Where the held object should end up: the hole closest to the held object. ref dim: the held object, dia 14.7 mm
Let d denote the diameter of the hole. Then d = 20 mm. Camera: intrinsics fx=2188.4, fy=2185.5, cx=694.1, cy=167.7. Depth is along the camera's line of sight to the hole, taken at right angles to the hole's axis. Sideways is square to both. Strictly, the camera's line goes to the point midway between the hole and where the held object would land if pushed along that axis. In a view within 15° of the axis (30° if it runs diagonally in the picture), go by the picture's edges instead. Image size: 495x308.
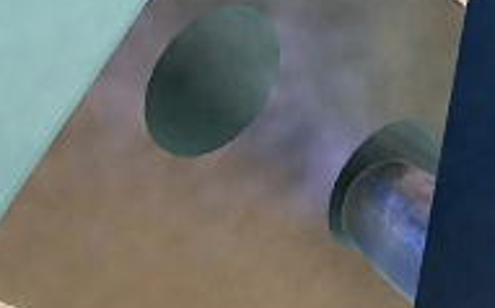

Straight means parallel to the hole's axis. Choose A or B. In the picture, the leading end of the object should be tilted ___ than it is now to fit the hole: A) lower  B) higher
A
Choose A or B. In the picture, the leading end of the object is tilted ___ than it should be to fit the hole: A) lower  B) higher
B
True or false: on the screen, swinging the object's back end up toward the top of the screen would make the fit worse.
False
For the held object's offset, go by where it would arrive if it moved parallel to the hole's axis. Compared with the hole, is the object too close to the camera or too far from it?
Too close
